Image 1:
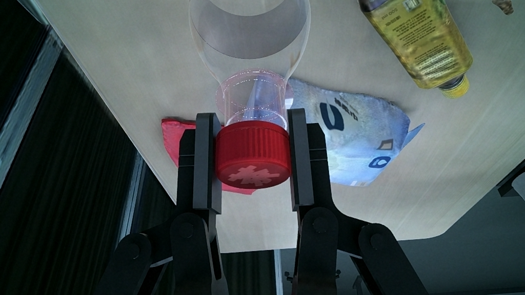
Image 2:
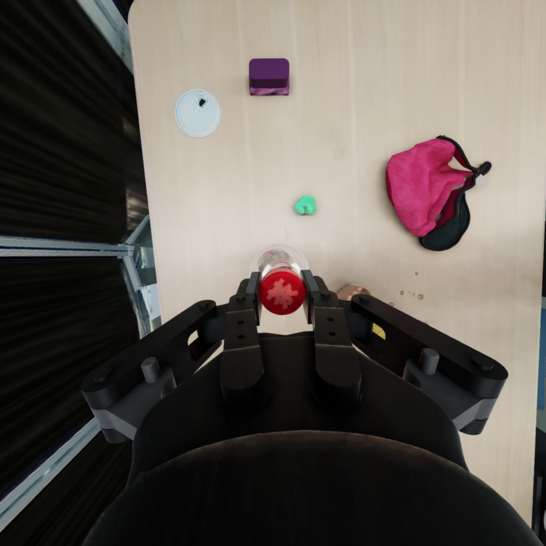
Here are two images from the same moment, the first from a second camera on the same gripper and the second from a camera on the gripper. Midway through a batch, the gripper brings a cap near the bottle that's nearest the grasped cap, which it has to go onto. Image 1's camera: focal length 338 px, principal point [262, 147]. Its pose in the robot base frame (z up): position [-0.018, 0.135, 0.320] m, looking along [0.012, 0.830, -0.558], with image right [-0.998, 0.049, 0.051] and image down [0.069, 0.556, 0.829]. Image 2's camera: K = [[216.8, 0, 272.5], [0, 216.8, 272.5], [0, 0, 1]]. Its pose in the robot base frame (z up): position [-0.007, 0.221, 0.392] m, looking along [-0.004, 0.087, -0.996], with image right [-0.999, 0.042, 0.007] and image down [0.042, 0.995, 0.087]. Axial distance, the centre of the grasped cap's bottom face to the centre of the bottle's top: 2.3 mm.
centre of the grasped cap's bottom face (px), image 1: [252, 139]
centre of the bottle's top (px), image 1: [256, 128]
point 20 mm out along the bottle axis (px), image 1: [258, 172]
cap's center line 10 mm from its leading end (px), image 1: [253, 162]
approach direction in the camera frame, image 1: [-0.05, -0.83, 0.56]
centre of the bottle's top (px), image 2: [283, 281]
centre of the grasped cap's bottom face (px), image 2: [281, 287]
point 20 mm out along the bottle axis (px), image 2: [285, 285]
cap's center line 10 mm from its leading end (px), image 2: [281, 291]
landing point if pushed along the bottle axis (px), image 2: [281, 287]
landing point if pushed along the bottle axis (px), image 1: [252, 135]

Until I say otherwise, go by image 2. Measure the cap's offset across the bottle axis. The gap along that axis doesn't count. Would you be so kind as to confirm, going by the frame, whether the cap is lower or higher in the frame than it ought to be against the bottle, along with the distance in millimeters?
Lower, 4.3 mm

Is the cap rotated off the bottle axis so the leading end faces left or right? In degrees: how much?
right, 1 degree

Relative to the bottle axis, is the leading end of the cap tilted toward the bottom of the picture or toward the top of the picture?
up
